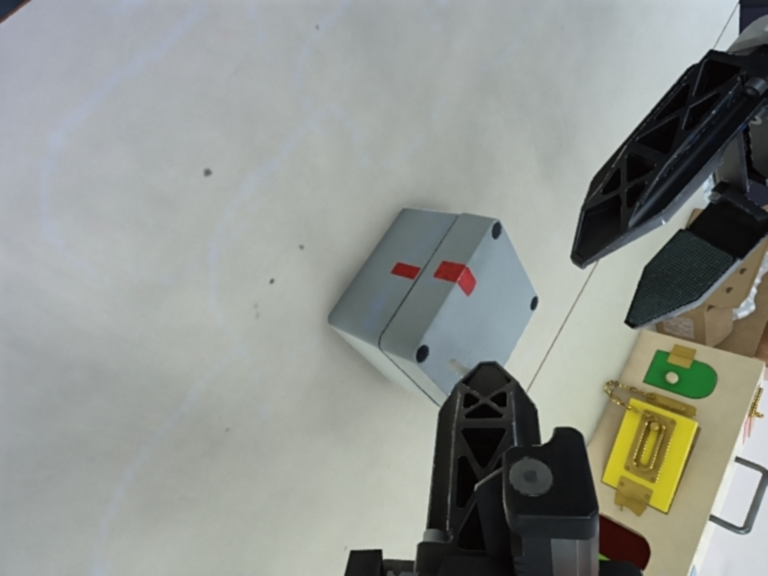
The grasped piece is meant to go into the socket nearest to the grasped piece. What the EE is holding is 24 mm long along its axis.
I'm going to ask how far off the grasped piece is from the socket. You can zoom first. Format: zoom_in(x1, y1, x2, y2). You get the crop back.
zoom_in(370, 280, 500, 410)
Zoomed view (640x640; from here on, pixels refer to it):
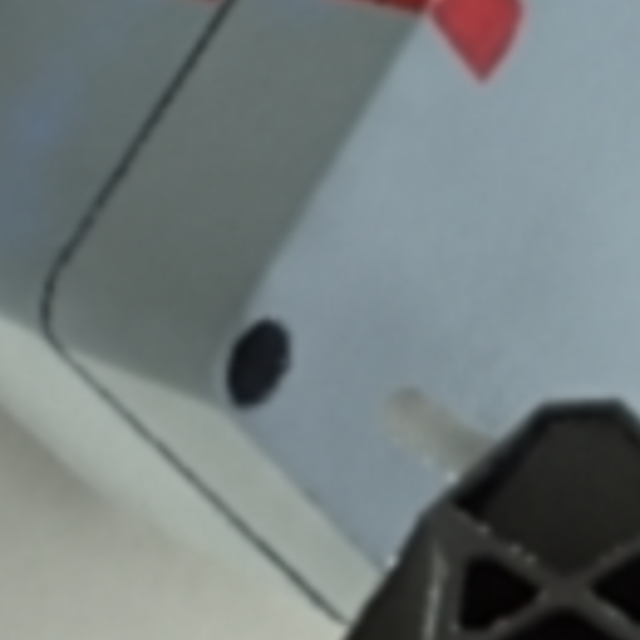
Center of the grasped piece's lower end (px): (396, 408)
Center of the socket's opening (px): (260, 363)
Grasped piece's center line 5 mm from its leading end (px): (439, 437)
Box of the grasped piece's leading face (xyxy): [375, 383, 417, 433]
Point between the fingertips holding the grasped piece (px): (590, 460)
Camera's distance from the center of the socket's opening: 20.5 cm
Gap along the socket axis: 20 mm
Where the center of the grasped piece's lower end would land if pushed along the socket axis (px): (201, 326)
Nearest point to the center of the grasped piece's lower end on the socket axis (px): (452, 445)
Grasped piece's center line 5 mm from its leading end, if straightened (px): (449, 430)
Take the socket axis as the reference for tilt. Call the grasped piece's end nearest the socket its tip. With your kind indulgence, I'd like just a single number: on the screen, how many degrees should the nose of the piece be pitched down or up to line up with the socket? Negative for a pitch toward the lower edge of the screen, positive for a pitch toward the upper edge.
-8.3°
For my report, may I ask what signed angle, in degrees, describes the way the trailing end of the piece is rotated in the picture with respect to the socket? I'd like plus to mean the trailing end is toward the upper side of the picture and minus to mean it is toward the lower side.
-8.3°
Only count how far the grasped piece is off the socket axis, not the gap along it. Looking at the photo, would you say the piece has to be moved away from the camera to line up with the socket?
Yes
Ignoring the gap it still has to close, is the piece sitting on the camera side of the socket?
Yes
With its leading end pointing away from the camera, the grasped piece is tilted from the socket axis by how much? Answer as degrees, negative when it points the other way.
8.1
